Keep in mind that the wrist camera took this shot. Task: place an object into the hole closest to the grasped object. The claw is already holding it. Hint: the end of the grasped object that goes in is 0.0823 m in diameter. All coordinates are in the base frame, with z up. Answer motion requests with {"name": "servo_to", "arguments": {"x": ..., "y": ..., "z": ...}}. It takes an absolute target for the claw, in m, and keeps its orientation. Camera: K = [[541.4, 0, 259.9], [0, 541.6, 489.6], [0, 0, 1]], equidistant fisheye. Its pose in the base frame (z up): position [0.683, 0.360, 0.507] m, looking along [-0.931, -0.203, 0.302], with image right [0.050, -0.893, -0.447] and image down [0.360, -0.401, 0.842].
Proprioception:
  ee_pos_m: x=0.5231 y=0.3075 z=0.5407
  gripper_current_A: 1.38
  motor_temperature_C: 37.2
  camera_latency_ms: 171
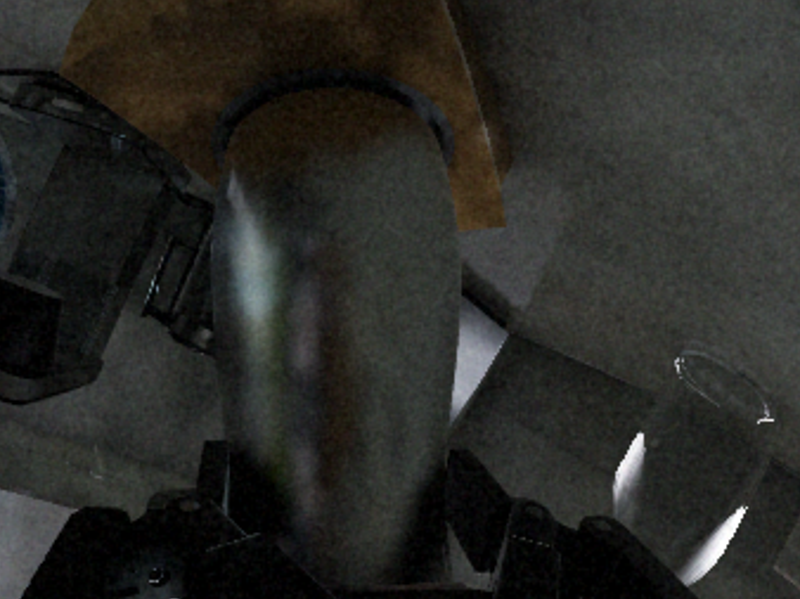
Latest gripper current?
1.38 A
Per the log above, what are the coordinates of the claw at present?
x=0.5231 y=0.3075 z=0.5407
